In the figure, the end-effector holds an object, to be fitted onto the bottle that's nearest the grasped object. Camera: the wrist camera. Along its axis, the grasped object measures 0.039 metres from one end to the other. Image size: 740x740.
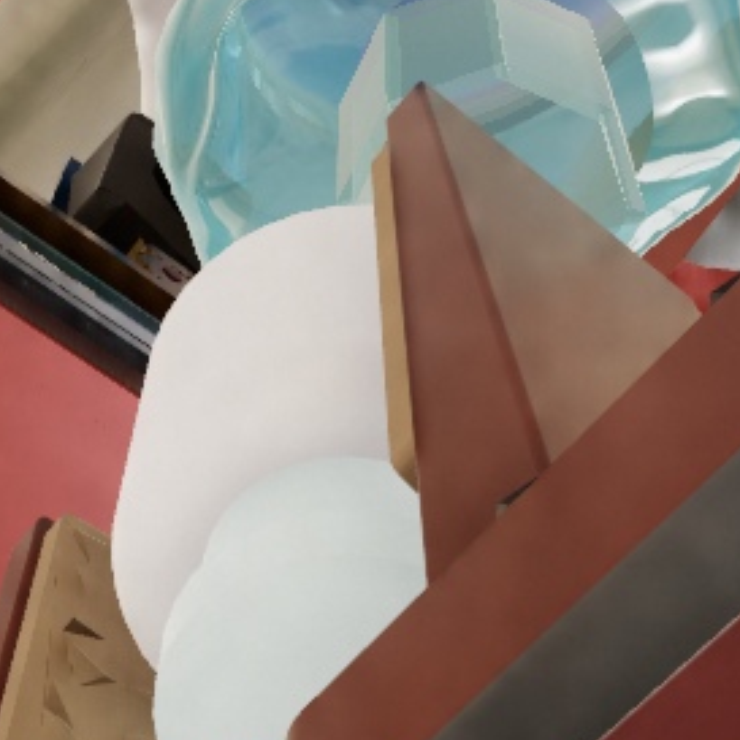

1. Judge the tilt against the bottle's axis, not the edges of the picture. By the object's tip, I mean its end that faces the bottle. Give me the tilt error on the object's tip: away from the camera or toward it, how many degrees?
Away from the camera, 5.6°

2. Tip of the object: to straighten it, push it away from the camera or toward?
Toward

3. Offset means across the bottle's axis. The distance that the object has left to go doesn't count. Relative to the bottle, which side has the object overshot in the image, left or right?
Left

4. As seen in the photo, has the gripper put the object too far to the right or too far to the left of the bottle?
It has put it too far to the left.

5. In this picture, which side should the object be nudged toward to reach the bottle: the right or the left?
It should be nudged toward the right.

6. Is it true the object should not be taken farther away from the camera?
Yes

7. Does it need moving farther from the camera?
No.
